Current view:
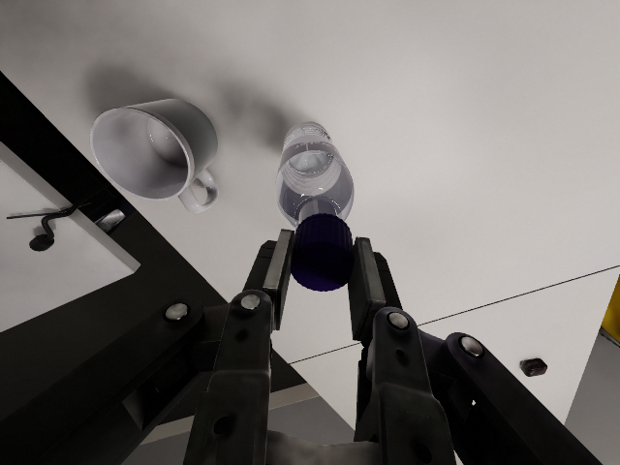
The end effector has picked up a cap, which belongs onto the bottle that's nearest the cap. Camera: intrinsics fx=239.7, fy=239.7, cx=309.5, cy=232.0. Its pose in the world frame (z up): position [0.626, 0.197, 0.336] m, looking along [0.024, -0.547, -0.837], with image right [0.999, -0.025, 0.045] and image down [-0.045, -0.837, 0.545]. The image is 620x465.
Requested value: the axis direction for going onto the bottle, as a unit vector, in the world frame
[0.00, 0.00, -1.00]
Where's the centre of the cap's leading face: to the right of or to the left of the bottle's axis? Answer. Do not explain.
Right
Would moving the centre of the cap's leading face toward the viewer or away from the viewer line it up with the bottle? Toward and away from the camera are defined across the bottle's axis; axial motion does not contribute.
Away
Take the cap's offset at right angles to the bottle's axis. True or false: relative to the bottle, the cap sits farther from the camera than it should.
False
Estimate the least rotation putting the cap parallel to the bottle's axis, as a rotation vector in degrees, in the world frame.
[1, 6, 0]
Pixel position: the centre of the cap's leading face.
(323,237)
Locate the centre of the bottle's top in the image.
(318,218)
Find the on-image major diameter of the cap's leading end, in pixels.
57
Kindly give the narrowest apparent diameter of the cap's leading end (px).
47
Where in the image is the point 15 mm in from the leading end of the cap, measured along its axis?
(322,255)
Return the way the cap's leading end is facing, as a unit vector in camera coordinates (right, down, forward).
[0.07, -0.54, 0.84]
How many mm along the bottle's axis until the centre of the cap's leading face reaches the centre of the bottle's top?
30.8 mm
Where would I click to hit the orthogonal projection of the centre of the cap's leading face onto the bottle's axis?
(322,246)
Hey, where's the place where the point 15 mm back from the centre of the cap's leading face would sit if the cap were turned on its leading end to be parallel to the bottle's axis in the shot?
(326,255)
